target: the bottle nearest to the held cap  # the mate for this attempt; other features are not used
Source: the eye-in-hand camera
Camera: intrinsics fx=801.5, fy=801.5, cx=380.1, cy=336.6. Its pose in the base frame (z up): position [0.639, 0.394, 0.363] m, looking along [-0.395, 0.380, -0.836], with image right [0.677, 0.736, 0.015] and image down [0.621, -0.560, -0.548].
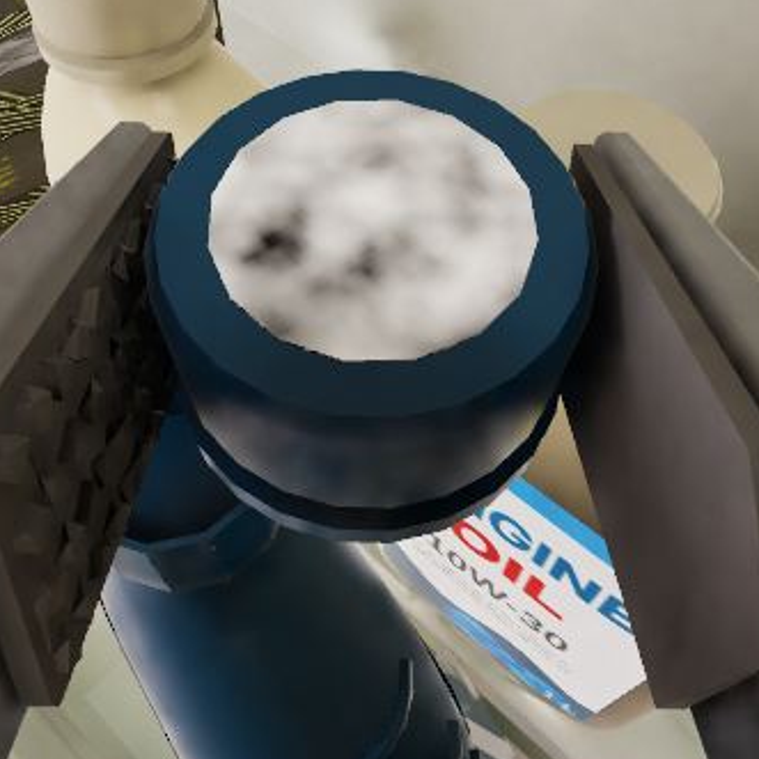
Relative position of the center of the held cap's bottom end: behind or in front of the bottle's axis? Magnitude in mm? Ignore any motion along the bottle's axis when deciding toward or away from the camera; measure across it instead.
18.5 mm in front
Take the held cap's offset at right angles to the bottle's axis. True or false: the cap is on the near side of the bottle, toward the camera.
True
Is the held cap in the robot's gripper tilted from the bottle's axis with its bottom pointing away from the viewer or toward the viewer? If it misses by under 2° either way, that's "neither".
away
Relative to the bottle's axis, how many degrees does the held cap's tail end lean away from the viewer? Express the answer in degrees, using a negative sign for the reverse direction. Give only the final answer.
-3
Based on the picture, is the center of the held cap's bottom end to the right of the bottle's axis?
yes
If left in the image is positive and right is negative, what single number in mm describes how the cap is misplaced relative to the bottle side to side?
-28.1 mm
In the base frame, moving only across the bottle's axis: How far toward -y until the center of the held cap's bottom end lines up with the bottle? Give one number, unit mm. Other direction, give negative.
17.6
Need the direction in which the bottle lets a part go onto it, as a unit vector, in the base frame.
[0.00, 0.00, -1.00]
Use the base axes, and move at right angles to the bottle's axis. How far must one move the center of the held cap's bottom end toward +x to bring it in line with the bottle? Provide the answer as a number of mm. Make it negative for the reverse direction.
-28.7
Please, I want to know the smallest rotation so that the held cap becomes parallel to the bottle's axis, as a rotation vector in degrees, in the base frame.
[-2, -3, 0]
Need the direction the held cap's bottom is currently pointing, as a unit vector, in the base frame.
[-0.05, 0.03, -1.00]
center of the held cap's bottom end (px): (369, 357)
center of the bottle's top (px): (167, 442)
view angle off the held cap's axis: 28°
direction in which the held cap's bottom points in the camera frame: [-0.03, 0.50, 0.87]
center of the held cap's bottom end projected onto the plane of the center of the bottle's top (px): (368, 497)
